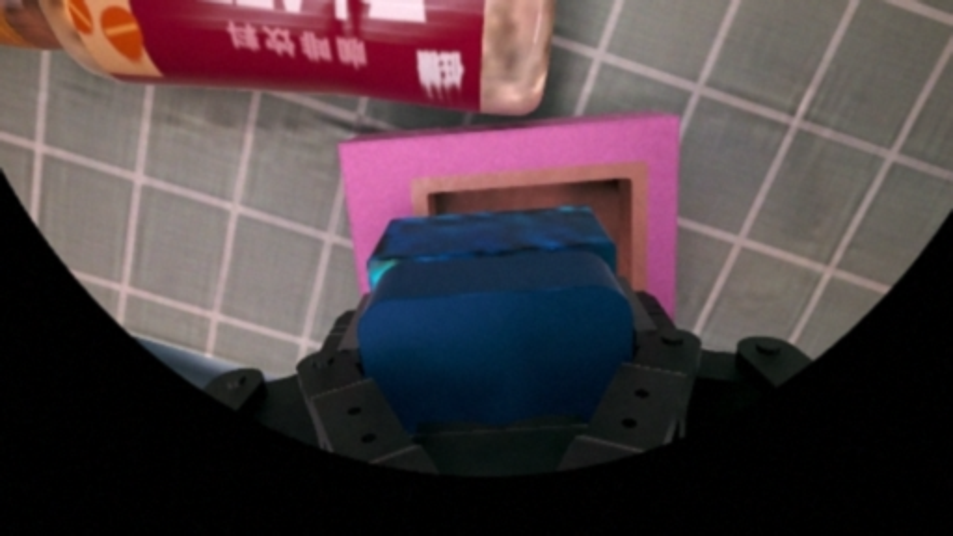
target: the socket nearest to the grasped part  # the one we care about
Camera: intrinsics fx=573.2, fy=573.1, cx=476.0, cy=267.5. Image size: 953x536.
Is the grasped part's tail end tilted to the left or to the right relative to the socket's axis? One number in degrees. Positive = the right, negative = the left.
0.8
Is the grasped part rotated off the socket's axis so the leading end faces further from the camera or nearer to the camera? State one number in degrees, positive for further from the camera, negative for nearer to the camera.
-2.8
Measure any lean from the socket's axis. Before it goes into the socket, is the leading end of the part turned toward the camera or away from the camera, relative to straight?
toward
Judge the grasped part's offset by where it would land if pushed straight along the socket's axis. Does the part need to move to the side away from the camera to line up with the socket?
No
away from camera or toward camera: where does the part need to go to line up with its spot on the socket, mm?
toward camera, 3.9 mm
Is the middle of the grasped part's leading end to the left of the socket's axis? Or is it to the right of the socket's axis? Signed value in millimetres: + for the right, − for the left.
-13.5
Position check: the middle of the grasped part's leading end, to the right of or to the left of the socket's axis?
Left
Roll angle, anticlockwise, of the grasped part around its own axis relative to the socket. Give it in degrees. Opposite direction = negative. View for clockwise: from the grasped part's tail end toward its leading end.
-0.4
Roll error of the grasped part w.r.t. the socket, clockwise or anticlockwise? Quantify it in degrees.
0.4 degrees clockwise
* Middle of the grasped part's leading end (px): (495, 303)
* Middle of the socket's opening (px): (533, 282)
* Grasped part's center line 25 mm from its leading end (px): (496, 339)
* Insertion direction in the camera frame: [0.03, -0.31, 0.95]
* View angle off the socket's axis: 19.7 degrees
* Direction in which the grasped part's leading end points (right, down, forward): [0.01, -0.35, 0.94]
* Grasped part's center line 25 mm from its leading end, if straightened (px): (495, 335)
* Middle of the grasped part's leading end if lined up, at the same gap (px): (534, 288)
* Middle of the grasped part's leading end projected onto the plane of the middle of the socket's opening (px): (495, 296)
